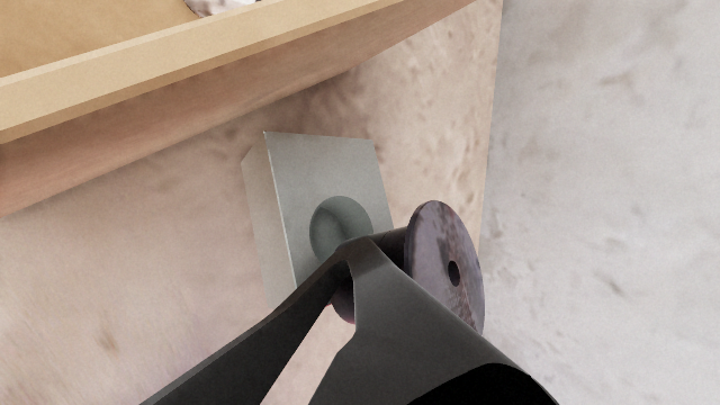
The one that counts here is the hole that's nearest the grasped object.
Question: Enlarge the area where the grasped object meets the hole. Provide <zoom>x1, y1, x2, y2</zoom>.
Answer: <zoom>250, 95, 560, 405</zoom>
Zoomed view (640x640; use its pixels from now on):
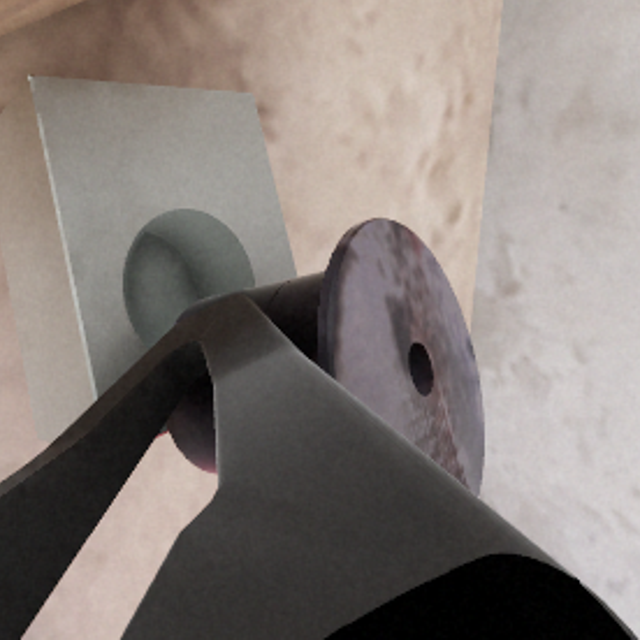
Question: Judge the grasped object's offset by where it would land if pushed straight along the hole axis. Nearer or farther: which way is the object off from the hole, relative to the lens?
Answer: Nearer
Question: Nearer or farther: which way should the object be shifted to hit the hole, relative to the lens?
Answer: Farther
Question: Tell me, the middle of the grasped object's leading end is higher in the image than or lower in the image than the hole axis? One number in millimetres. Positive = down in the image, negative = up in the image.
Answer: 21.0
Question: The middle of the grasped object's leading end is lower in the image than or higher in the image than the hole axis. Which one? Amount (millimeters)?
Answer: Lower, 21.0 mm
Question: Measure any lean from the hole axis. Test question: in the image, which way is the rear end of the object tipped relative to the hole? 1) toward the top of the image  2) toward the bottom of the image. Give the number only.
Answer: 1
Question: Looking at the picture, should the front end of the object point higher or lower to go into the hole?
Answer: higher
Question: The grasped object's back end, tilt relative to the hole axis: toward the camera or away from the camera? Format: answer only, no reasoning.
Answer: Away
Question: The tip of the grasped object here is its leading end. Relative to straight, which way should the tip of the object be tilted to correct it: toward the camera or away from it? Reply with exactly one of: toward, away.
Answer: away
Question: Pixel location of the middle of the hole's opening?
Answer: [195, 286]
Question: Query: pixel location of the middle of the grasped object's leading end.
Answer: [221, 380]
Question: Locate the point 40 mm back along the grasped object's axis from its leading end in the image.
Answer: [399, 369]
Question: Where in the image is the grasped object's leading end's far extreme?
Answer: [274, 370]
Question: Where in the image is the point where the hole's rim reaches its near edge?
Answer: [122, 287]
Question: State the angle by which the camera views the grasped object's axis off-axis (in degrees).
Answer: 44°
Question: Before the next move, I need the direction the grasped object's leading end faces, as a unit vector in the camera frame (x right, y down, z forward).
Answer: [-0.71, 0.25, 0.66]
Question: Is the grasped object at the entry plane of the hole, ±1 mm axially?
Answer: No
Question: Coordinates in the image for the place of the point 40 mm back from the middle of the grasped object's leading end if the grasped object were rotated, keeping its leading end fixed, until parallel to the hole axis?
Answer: [384, 386]
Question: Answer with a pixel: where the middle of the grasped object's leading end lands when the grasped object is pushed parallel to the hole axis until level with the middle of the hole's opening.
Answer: [195, 379]
